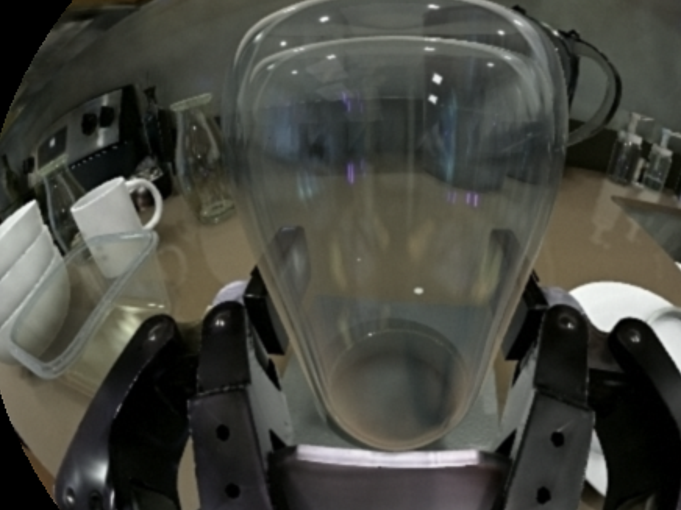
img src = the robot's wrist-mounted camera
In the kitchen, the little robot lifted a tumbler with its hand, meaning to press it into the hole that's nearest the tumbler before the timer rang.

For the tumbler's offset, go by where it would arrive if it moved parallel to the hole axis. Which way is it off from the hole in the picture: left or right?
Right
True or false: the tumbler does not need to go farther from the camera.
False
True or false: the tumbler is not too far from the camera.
True
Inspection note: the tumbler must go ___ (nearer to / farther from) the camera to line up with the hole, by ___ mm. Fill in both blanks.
Farther from, 5 mm
